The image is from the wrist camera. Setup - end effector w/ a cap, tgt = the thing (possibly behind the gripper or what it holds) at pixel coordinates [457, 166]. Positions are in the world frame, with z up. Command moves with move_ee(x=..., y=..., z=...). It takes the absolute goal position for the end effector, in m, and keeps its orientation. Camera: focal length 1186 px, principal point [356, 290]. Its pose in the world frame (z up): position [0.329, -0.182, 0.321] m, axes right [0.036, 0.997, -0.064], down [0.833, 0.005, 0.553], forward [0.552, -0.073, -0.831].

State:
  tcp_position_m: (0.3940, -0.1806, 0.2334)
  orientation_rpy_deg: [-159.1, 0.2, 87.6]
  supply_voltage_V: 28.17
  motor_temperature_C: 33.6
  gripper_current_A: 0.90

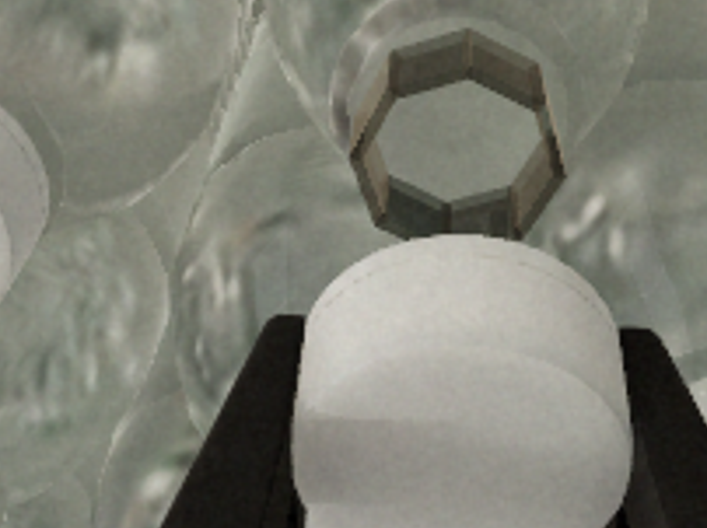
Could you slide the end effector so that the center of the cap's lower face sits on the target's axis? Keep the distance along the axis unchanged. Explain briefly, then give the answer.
Now at (0.3940, -0.1806, 0.2334)
Move by (-0.0053, 0.0000, 0.0000)
x: 0.3940 - 0.0053 = 0.3887
y: -0.1806 + 0.0000 = -0.1806
z: 0.2334 + 0.0000 = 0.2334
=> move_ee(x=0.3887, y=-0.1806, z=0.2334)

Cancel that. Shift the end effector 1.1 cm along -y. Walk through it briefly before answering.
Now at (0.3940, -0.1806, 0.2334)
Move by (0.0000, -0.0110, 0.0000)
x: 0.3940 + 0.0000 = 0.3940
y: -0.1806 - 0.0110 = -0.1916
z: 0.2334 + 0.0000 = 0.2334
=> move_ee(x=0.3940, y=-0.1916, z=0.2334)

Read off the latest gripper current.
0.90 A
